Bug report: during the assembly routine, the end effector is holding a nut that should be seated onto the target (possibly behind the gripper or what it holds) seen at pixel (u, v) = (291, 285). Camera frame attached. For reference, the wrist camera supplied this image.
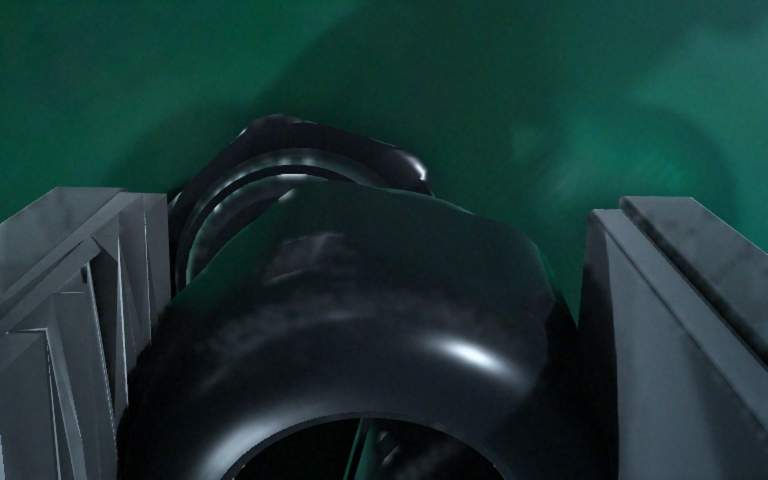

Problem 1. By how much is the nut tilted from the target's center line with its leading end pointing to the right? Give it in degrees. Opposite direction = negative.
1
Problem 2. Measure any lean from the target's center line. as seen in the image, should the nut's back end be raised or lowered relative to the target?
it should be raised.
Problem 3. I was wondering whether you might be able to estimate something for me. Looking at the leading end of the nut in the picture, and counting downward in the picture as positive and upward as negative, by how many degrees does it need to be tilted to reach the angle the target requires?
+21°
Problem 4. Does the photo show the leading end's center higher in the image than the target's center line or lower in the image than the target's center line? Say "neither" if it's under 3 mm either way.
Lower
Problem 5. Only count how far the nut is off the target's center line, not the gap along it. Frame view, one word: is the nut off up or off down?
down
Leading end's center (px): (370, 362)
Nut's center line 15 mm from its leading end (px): (369, 455)
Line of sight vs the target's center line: 7 deg
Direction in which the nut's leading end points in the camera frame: [-0.01, -0.40, 0.92]
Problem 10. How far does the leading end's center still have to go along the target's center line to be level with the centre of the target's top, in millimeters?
Hard to tell from nearly end-on: about 2 to 13 mm. A look from the side would help.
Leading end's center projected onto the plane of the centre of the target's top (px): (369, 346)
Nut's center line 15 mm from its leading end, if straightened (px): (371, 395)
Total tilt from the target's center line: 21 deg
